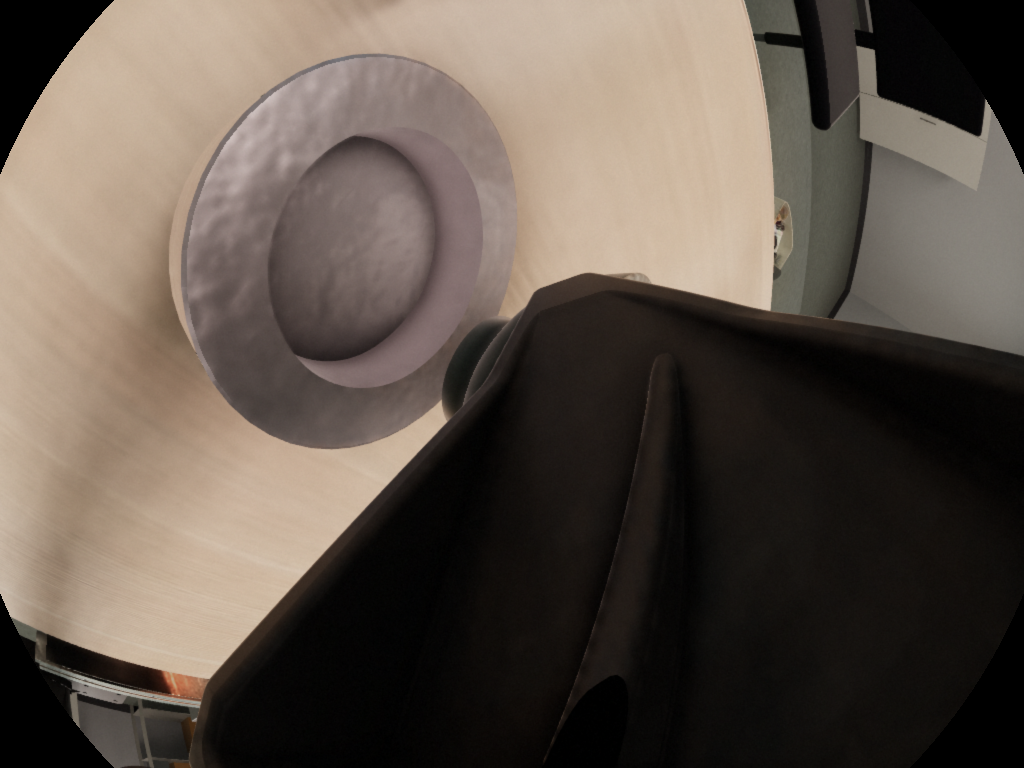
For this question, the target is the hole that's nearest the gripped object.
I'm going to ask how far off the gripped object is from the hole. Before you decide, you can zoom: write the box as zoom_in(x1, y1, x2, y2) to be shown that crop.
zoom_in(60, 70, 640, 650)
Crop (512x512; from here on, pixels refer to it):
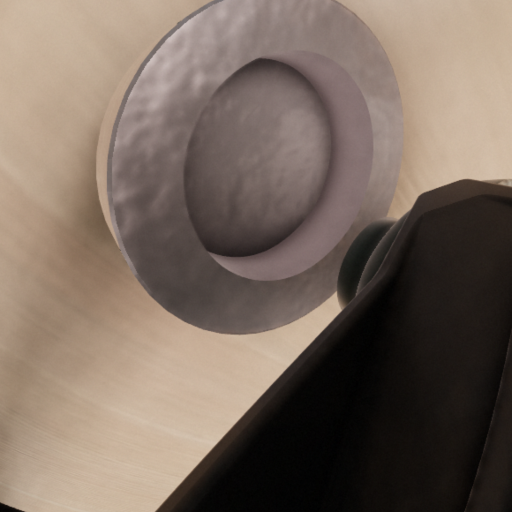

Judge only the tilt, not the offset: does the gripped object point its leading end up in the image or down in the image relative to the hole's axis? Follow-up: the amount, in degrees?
1 degree up

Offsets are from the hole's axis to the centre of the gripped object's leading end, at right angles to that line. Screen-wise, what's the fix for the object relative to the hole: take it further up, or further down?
Take it further up on the screen.

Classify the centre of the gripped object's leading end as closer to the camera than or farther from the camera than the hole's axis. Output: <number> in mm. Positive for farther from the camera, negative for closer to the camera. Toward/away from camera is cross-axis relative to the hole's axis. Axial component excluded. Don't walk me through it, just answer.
+30

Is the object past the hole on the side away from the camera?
Yes

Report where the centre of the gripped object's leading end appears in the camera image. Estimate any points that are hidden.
(376, 269)

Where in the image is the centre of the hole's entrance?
(297, 169)

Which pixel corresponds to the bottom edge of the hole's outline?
(256, 280)

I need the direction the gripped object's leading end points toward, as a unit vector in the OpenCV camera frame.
[-0.79, -0.37, 0.48]

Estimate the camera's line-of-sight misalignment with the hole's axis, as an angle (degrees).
39

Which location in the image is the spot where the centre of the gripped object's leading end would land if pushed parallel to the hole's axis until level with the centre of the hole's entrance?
(337, 251)

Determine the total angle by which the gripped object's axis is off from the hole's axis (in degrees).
1

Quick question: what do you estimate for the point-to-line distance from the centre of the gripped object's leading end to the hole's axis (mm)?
35
